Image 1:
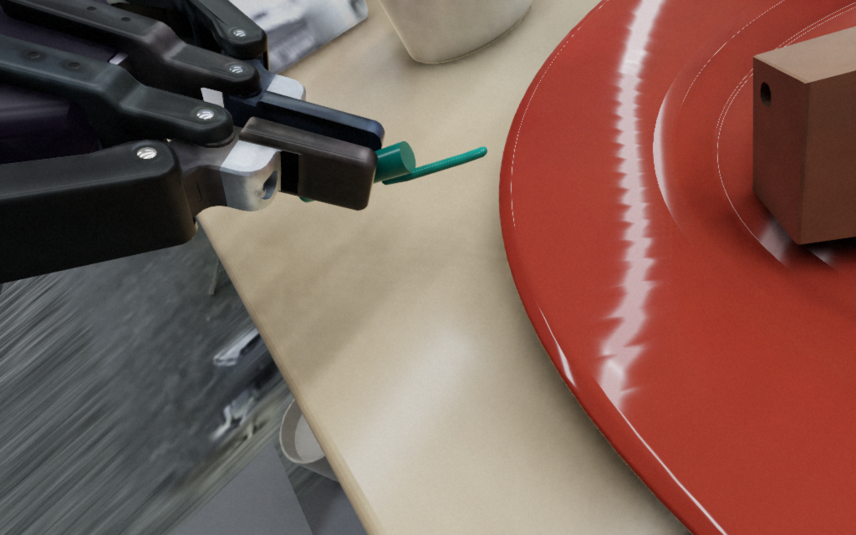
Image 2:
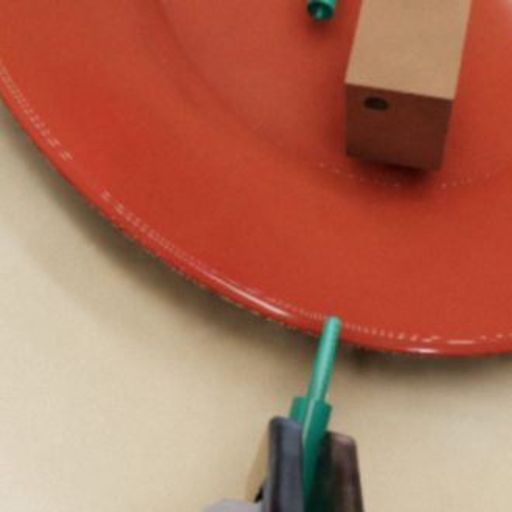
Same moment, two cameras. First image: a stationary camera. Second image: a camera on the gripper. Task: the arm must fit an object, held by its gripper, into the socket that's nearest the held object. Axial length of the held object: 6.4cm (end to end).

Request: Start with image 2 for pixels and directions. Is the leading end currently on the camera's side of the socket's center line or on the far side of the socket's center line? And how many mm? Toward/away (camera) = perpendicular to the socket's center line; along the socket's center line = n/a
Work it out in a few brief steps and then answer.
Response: Image 2: leading end at (334, 317), socket at (376, 103)
Image 1: leading end at (486, 150), socket at (765, 94)
Let g be the gap along the axis, d the offset away from image 2's camera, and s the offset to the right in image 2
s ≈ 0.5 mm
In image 2 it looks 50.0 mm out along the axis: 0.82 g + 0.57 d = 50.0
In image 1 it looks -4.2 mm across the axis (down is positive): 0.91 d + 0.41 s = -4.2
Solving: g = 64.3 mm, d = -4.8 mm
Answer: Camera's side, 4.8 mm
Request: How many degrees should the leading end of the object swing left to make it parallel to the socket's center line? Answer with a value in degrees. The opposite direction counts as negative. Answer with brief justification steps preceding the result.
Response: Leading end at (334, 317)
30 mm back along its center line: (306, 437)
If it were straight, that would be at (309, 437)
The difference has a component of 2.6 px left
At about 4.34 px/mm, that's 2.6 / 4.34 = 0.6 mm
Its back end leans asin(0.6 / 30) = 1° that way, so its leading end points right
Answer: +1
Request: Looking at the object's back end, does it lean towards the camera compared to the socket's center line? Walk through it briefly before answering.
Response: If it were straight, the object would be seen about 69° from end-on
It's seen about 71° from end-on
Its back end leans 71 - 69 = 2° away from the camera, so its leading end points towards the camera
Answer: No
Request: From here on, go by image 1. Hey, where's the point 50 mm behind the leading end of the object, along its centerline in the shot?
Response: (343, 194)
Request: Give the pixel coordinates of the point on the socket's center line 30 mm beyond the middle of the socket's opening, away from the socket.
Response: (622, 131)
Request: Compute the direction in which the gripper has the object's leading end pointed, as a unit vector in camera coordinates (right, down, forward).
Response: [0.88, -0.17, -0.43]
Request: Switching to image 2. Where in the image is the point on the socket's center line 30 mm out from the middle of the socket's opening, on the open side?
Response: (356, 201)
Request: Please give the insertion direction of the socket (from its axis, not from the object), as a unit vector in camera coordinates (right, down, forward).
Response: [0.18, -0.93, 0.30]
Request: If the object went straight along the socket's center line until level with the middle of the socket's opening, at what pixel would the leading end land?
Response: (380, 93)
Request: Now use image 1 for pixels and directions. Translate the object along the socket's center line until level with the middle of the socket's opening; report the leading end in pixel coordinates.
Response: (767, 73)
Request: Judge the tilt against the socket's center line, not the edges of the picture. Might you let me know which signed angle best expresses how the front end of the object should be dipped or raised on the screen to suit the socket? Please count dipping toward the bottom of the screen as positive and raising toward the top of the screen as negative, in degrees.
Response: +2°
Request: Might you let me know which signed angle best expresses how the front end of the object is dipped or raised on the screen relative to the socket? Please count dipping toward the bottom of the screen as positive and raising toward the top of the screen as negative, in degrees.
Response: -2°
